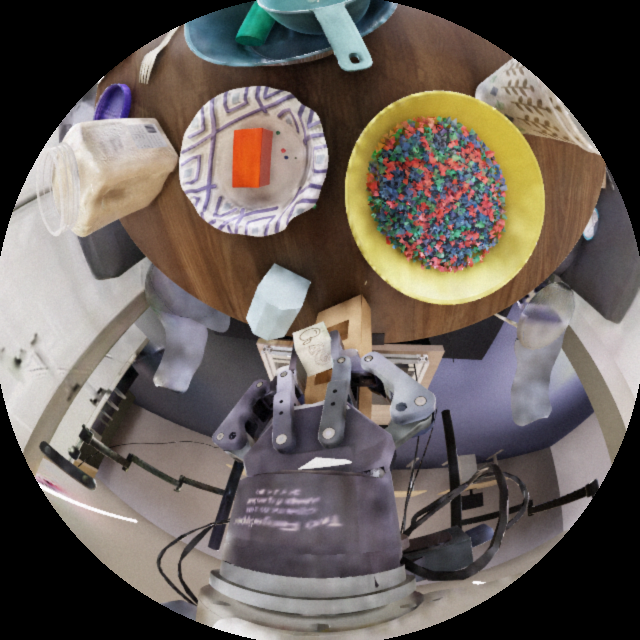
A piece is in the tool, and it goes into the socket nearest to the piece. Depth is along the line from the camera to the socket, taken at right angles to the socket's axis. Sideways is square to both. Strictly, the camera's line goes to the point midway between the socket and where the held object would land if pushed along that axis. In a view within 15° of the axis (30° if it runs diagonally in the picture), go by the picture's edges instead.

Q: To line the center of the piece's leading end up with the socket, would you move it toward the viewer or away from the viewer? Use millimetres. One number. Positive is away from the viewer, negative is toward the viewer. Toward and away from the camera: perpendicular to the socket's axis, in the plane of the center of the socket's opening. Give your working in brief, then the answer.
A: Leading end at (321,361), socket at (330,368)
Gap along the axis ≈ 11.7 mm
Pushed straight in, it lands at (328,368)
Its miss has a component of 1.3 px away from the viewer
Scale that way ≈ 0.67 px/mm
Offset = 1.3 / 0.67 = 1.9 mm
So: -1.9

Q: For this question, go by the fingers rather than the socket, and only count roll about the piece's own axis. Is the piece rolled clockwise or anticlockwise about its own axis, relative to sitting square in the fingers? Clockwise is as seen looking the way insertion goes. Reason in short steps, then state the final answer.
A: Across its leading end, its midline runs from (305,366) to (336,355)
Square in the fingers, that would run from (305,364) to (337,357)
So it's rolled about 11° anticlockwise
So: anticlockwise

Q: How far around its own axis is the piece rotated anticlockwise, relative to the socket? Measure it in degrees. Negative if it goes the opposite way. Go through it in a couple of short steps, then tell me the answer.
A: Across its leading end, its midline runs from (305,366) to (336,355)
Matched to the socket, that would run from (306,362) to (336,359)
So it's rolled about 23° anticlockwise
So: 23

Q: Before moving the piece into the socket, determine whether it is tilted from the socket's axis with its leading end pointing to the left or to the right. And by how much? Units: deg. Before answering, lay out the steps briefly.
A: Leading end at (321,361)
20 mm back along its center line: (313,344)
If it were straight, that would be at (308,346)
The difference has a component of 5.9 px to the right
At about 1.17 px/mm, that's 5.9 / 1.17 = 5.0 mm
Its rear end leans asin(5.0 / 20) = 14° that way, so its leading end points to the left
So: left, 14 degrees

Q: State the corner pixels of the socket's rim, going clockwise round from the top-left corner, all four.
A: (318,360), (346,351), (343,378), (313,385)

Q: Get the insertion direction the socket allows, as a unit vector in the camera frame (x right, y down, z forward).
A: [0.54, 0.70, 0.46]

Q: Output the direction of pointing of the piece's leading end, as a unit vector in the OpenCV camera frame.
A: [0.32, 0.83, 0.46]

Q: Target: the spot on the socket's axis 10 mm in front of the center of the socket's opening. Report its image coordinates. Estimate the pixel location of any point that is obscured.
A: (324,362)
